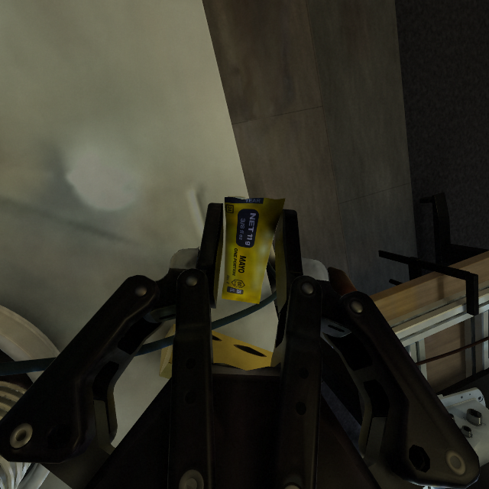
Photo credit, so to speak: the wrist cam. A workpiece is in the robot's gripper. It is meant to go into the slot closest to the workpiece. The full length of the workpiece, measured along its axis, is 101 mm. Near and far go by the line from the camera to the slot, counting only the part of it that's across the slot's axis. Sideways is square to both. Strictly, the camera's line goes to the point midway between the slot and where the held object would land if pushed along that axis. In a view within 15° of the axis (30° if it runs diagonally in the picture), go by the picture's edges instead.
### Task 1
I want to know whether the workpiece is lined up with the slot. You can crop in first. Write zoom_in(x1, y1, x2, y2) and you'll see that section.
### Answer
zoom_in(120, 120, 380, 380)
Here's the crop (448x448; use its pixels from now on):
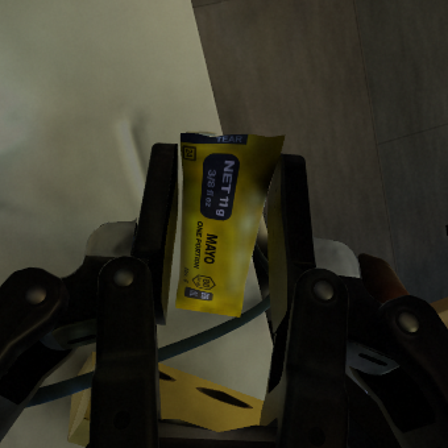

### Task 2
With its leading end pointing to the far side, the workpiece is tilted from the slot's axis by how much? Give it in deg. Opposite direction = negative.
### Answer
+19

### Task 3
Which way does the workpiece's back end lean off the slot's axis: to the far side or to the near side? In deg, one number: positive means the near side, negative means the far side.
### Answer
+19

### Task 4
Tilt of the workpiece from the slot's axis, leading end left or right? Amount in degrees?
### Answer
Right, 16°

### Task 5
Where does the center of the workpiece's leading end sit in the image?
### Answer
(207, 312)

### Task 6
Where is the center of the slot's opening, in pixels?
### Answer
(145, 369)

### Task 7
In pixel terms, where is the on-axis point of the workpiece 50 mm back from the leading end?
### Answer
(217, 242)

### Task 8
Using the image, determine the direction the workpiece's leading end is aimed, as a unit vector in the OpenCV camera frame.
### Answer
[-0.08, 0.67, 0.74]

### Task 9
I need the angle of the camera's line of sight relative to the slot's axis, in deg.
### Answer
35°

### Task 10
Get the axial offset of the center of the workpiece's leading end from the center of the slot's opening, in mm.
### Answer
57.4 mm

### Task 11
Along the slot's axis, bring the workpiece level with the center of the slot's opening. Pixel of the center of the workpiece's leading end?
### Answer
(157, 373)

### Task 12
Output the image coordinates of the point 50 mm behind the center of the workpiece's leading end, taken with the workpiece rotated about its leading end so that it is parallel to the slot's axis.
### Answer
(267, 239)
